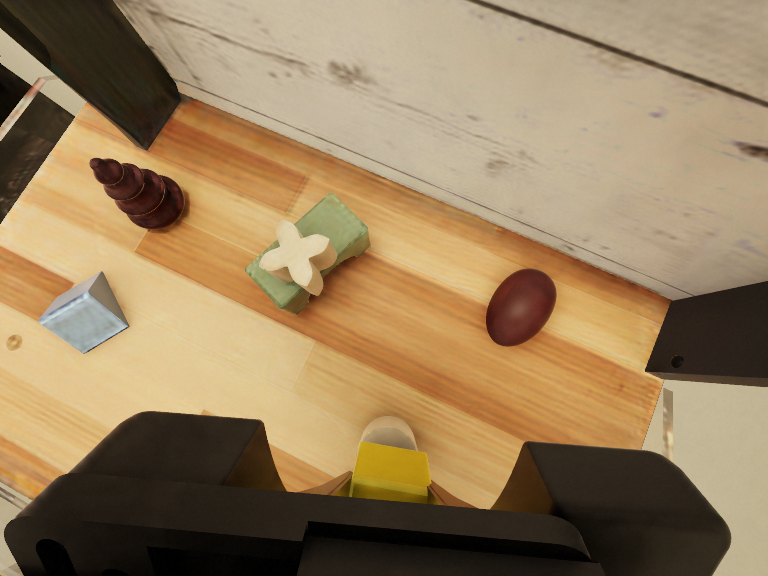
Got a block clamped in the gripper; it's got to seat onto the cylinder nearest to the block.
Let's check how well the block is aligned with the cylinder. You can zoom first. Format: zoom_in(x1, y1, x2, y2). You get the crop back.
zoom_in(280, 390, 460, 570)
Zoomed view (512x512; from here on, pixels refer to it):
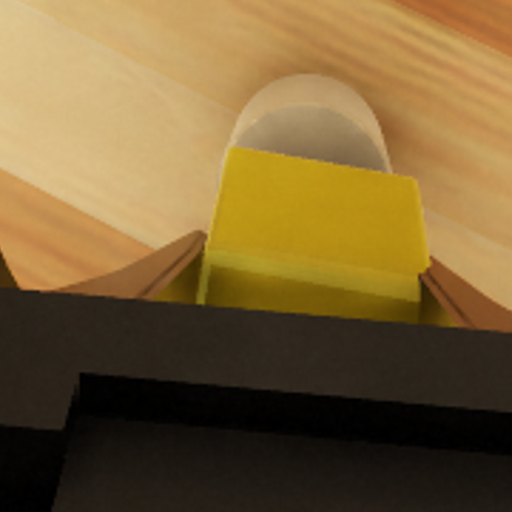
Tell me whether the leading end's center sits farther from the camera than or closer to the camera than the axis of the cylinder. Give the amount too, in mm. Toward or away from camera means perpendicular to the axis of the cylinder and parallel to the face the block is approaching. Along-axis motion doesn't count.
6 mm farther
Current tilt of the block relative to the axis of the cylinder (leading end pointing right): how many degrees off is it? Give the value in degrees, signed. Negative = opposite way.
0
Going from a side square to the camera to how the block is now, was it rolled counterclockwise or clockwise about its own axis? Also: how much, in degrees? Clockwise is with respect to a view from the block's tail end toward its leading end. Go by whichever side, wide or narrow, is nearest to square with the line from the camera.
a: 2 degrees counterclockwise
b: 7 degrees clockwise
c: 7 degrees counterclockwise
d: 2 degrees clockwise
b
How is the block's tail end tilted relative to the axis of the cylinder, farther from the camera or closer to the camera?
farther
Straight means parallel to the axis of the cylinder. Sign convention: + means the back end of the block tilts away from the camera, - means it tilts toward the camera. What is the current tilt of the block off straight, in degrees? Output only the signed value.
+13
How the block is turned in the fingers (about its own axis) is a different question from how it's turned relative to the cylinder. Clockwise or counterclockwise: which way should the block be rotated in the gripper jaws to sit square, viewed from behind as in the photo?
Counterclockwise
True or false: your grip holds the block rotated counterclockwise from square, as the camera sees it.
False
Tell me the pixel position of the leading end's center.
(308, 251)
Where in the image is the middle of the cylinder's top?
(304, 197)
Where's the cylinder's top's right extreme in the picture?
(396, 203)
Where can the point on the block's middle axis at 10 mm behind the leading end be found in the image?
(306, 290)
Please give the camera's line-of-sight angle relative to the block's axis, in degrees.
29
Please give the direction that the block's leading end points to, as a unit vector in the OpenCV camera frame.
[0.04, -0.02, 1.00]
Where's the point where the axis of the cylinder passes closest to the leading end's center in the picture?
(304, 207)
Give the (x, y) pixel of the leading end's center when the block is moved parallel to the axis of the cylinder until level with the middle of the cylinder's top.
(308, 239)
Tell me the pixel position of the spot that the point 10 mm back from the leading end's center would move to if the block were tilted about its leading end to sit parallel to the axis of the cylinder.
(307, 274)
